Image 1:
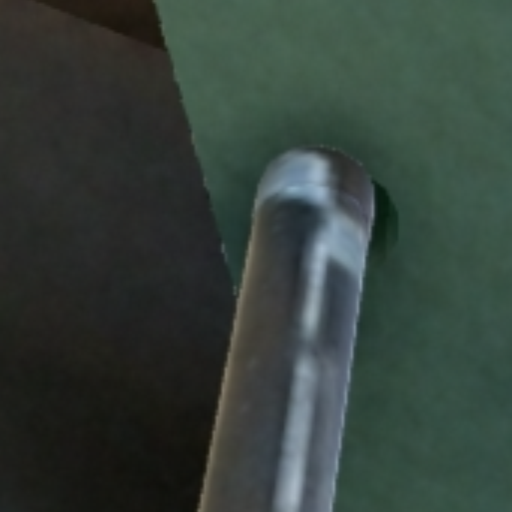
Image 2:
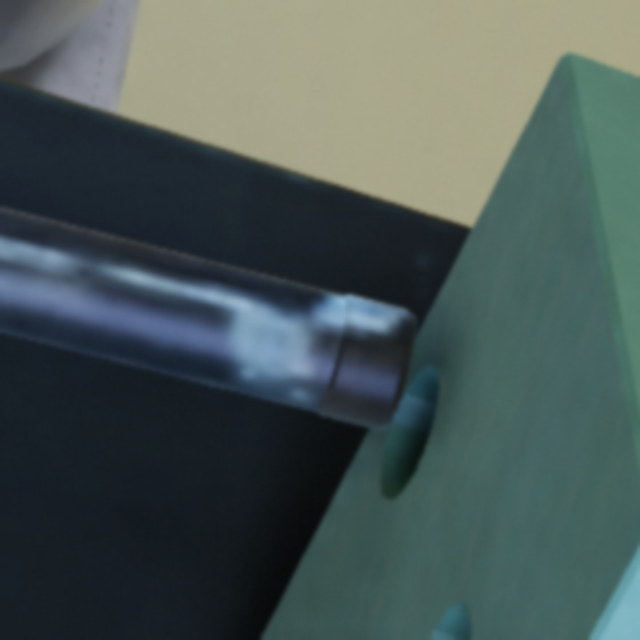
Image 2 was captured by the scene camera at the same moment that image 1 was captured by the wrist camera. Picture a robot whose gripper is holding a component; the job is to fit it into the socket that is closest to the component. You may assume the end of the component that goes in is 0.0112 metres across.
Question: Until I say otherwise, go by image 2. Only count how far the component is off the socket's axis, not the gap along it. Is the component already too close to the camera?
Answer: Yes

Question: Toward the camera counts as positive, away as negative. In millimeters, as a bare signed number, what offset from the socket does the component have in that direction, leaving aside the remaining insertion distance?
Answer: 2.8

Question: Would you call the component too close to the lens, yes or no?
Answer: Yes

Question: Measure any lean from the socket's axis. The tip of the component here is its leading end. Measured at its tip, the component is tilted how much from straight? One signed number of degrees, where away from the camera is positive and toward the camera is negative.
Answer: -7°

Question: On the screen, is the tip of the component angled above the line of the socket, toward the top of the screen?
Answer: Yes

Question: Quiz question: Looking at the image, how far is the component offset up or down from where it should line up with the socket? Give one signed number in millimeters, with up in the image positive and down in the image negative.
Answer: +5.0 mm

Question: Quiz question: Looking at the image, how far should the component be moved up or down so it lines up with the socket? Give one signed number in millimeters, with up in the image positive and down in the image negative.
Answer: -5.0 mm

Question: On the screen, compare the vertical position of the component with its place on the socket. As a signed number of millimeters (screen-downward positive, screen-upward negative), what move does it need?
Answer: +5.0 mm
